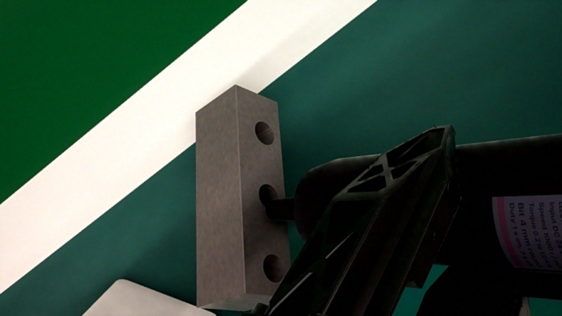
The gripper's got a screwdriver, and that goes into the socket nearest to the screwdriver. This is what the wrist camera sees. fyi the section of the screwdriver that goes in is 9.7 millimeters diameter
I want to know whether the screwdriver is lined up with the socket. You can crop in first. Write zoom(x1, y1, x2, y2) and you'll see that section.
zoom(230, 170, 330, 270)
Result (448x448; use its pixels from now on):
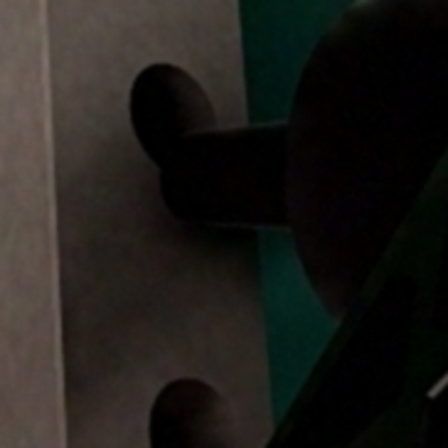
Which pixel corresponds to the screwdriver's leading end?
(193, 177)
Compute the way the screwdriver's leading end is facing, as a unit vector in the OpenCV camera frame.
[-0.68, 0.09, 0.73]
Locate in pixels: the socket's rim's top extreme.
(150, 65)
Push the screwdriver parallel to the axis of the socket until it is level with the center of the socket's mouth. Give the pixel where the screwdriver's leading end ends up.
(183, 181)
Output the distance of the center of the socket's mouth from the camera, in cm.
21.1 cm
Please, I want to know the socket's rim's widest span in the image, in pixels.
121 px
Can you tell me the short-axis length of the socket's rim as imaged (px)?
81 px
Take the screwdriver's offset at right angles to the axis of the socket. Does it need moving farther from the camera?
Yes.
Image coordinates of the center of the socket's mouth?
(174, 120)
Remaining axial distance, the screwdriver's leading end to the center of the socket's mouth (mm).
1.4 mm
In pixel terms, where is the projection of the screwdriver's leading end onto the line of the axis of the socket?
(185, 115)
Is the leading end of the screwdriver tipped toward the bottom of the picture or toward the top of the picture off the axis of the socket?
up
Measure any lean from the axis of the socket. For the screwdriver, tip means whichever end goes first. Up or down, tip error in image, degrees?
Up 14.5°
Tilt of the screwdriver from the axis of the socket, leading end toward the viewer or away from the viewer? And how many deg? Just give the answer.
away, 7.9°
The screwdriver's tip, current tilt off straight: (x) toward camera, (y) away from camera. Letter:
y
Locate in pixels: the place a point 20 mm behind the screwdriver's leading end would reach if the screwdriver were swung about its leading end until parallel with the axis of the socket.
(357, 106)
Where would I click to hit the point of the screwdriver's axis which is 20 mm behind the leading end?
(357, 174)
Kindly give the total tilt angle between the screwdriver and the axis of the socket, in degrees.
16.5°
